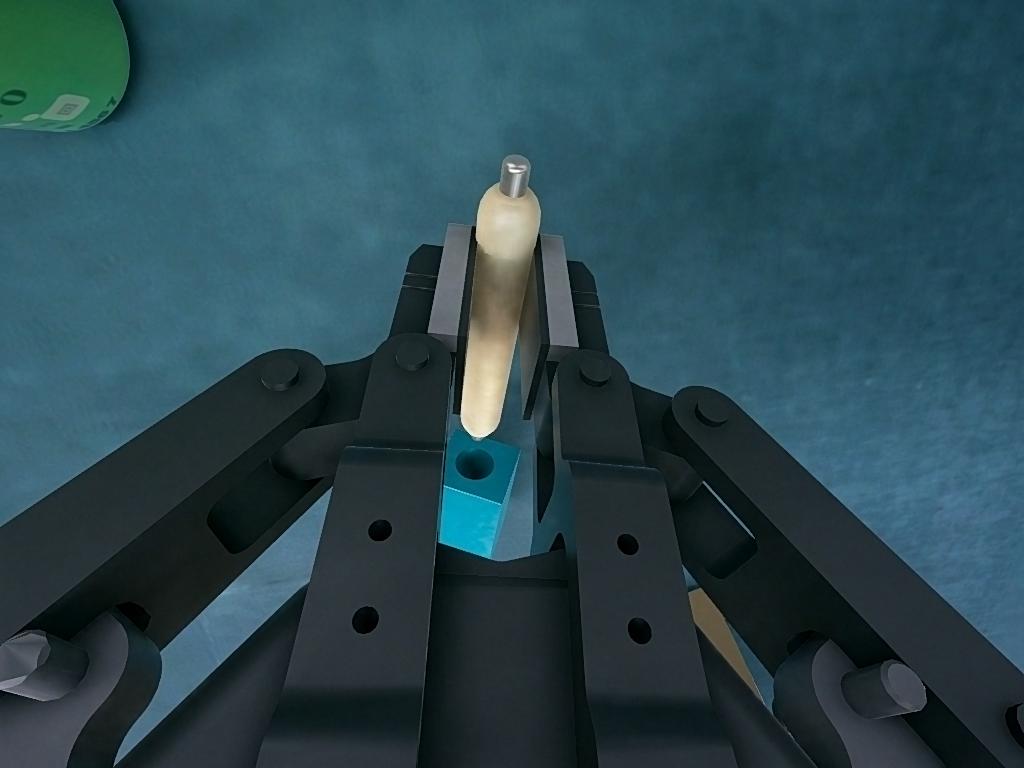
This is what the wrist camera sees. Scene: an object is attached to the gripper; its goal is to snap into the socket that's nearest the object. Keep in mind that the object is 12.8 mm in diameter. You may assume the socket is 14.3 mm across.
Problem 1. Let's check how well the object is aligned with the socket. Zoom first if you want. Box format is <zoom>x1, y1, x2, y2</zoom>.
<zoom>360, 290, 620, 550</zoom>
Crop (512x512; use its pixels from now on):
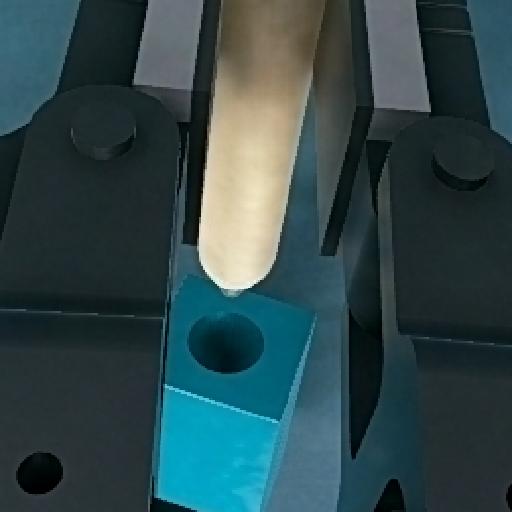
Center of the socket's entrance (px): [226, 341]
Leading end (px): [231, 290]
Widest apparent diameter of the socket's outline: 77 px
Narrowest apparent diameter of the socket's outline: 62 px
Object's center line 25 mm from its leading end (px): [243, 206]
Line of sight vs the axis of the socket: 37°
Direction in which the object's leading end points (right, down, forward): [-0.13, 0.60, 0.79]
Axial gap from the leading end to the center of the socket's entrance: 17.5 mm
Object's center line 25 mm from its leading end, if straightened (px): [245, 187]
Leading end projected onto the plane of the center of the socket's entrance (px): [222, 350]
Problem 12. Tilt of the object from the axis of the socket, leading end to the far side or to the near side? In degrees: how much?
9° to the far side
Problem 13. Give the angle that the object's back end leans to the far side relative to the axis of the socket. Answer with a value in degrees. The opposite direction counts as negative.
-9
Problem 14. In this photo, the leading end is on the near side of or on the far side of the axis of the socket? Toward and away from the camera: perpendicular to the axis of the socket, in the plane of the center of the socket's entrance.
Near side
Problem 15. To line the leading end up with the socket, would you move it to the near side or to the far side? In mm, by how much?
2.1 mm to the far side
